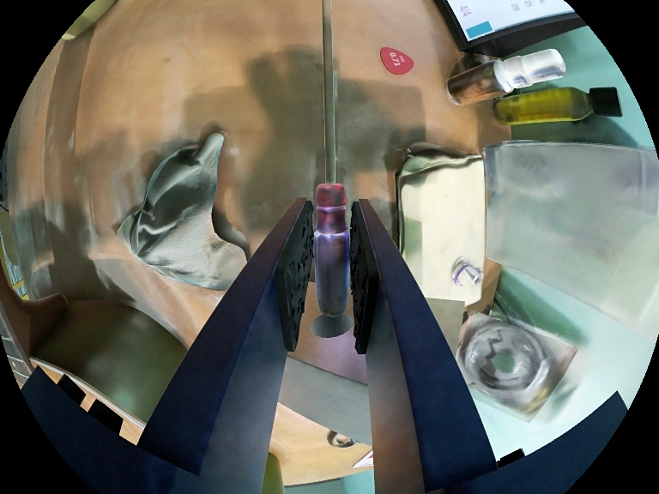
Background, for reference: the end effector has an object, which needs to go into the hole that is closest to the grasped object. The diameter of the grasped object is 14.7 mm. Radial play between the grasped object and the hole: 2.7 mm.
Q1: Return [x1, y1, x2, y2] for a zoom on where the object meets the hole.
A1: [240, 180, 430, 370]
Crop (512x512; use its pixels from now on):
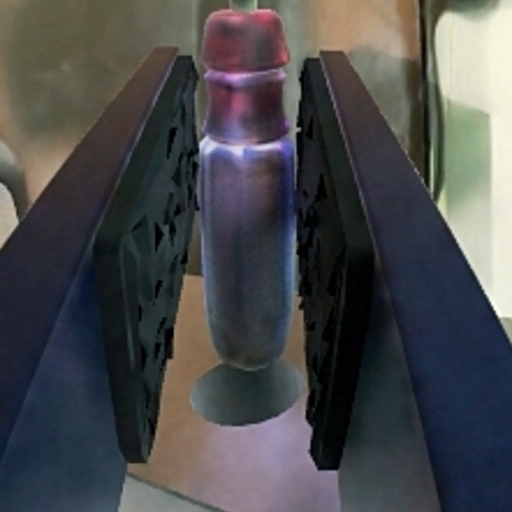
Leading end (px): [250, 352]
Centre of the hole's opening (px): [246, 388]
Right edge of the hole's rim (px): [303, 376]
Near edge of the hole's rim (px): [253, 424]
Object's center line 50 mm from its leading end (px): [244, 59]
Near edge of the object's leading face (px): [254, 374]
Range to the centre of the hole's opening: 11.2 cm
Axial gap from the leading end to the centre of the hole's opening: 5.9 mm
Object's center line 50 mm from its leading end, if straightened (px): [194, 62]
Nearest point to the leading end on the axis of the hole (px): [240, 361]
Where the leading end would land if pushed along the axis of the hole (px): [255, 379]
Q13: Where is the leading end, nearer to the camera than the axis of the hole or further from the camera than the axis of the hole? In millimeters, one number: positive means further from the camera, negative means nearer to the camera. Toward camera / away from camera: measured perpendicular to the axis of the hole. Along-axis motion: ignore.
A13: 2.4
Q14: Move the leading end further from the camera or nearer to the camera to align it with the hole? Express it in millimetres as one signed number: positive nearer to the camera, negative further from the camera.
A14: 2.4
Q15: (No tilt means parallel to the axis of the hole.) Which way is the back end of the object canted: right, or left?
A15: It's canted right.
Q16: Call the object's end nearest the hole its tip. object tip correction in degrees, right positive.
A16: 8
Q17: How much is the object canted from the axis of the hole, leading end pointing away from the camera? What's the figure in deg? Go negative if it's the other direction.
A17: 3
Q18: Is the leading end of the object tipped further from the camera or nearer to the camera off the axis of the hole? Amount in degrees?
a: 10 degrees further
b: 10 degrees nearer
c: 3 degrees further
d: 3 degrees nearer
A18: c
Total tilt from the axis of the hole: 9 degrees
